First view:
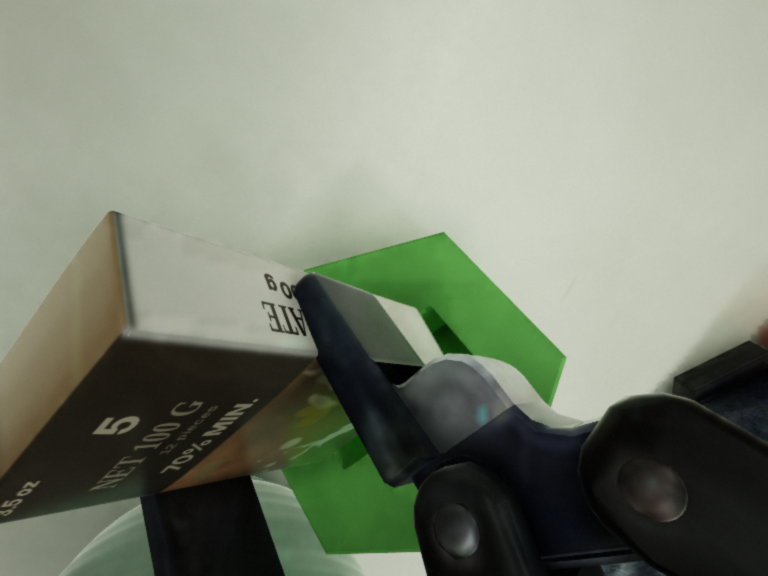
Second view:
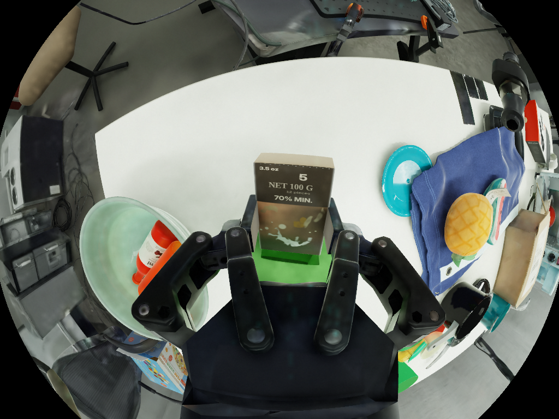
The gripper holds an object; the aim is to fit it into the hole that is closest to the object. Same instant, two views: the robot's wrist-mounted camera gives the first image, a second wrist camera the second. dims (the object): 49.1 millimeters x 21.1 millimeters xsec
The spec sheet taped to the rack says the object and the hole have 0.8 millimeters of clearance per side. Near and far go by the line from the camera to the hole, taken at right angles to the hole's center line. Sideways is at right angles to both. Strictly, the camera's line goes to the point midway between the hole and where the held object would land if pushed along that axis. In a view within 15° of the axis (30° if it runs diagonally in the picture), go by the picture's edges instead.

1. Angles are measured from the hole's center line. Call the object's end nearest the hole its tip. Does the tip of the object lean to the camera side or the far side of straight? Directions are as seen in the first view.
It leans to the camera side, by 14.4°.

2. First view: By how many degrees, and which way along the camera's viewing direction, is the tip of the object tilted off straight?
14.4° toward the camera

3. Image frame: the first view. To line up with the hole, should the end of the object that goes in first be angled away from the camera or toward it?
away

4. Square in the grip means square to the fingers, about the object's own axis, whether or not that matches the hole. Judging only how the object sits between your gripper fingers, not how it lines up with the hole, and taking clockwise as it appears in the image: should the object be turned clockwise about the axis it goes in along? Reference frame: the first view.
No

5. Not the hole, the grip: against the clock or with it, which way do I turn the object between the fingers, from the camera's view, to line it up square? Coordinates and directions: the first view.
against

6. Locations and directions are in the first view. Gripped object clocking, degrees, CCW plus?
-7.1°

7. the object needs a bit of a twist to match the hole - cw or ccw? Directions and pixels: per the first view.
ccw

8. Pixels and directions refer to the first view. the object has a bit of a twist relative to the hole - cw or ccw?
cw

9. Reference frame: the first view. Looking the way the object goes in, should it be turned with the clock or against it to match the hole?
Against it

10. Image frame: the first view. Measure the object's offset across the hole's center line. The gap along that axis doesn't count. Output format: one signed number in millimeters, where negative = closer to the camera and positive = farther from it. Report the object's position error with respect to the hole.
2.6

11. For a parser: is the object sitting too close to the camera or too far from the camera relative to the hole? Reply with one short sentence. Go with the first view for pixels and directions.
It is too far from the camera.
